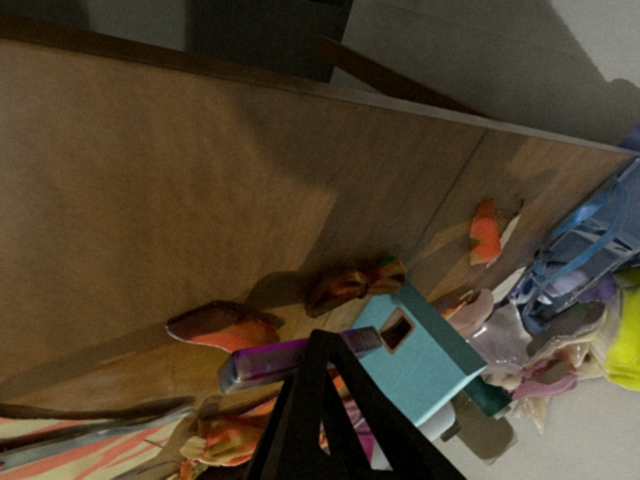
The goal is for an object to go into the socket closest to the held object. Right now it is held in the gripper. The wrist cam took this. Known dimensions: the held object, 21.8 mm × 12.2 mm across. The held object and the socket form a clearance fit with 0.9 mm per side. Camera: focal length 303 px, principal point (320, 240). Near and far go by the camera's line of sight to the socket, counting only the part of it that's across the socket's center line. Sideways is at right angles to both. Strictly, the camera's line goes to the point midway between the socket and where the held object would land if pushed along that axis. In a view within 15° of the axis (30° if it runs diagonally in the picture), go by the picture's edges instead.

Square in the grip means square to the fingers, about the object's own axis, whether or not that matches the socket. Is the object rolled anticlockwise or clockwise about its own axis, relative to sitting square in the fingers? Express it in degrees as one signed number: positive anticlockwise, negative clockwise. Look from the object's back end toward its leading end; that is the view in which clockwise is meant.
-11

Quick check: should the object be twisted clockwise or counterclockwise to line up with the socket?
counterclockwise

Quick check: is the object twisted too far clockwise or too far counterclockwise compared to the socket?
clockwise

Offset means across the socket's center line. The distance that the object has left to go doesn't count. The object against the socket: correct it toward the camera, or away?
away

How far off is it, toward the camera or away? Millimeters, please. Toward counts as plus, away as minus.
+3 mm

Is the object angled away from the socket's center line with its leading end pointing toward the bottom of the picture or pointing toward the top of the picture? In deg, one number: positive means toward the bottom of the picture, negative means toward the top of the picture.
2

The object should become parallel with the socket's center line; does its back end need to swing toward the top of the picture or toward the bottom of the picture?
down
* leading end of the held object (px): (368, 342)
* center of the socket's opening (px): (394, 330)
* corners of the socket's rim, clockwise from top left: (397, 309), (412, 327), (392, 351), (378, 333)
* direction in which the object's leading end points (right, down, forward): [0.78, 0.06, 0.62]
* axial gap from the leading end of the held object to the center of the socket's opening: 30 mm
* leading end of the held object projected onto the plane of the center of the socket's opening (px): (399, 334)
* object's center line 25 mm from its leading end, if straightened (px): (335, 351)
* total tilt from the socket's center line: 2°
